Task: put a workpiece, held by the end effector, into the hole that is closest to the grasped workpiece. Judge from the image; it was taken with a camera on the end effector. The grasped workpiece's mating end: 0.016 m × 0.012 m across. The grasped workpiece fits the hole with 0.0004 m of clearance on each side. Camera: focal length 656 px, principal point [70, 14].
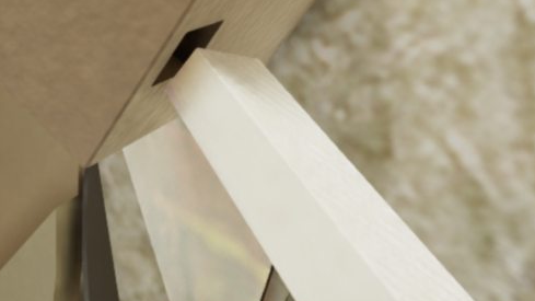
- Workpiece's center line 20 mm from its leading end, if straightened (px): [301, 147]
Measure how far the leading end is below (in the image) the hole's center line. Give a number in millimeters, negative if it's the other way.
0.4
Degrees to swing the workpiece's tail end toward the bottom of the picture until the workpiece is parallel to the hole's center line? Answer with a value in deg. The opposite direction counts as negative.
-12
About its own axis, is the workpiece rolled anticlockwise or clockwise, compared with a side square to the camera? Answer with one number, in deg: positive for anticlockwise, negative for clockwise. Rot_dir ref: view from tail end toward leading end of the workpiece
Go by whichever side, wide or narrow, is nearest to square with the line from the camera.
30
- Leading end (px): [210, 72]
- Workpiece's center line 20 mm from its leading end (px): [271, 155]
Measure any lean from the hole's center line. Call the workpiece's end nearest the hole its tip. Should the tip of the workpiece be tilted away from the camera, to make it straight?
No
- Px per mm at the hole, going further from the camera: 1.3
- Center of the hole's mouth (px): [188, 52]
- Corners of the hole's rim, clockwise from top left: [186, 32], [224, 19], [190, 69], [150, 87]
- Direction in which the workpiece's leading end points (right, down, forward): [-0.33, -0.60, 0.72]
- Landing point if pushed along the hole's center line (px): [187, 53]
